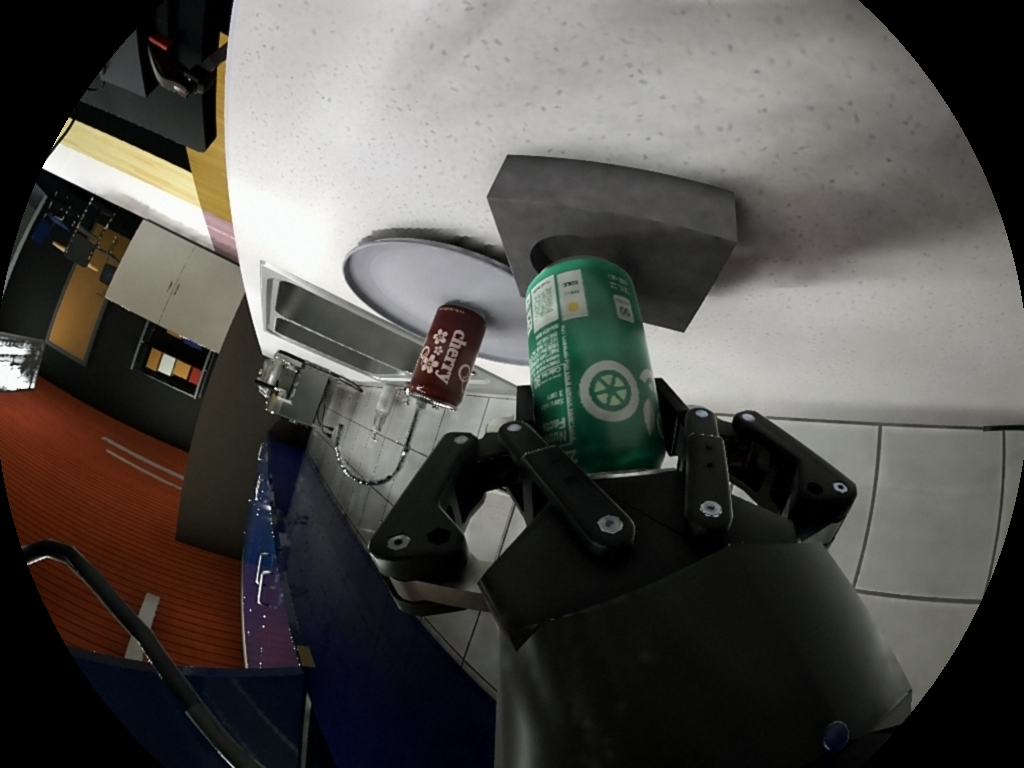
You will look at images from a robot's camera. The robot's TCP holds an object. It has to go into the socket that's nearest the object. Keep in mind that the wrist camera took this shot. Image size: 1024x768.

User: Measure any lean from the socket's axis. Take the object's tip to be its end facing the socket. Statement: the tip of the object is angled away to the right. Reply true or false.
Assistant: false

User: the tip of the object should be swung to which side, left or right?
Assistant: right

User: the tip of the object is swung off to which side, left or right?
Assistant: left

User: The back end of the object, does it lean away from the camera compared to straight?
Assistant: No

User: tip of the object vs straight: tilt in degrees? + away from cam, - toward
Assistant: +9.0°

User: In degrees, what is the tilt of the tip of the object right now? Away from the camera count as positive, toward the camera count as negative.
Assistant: +9.0°
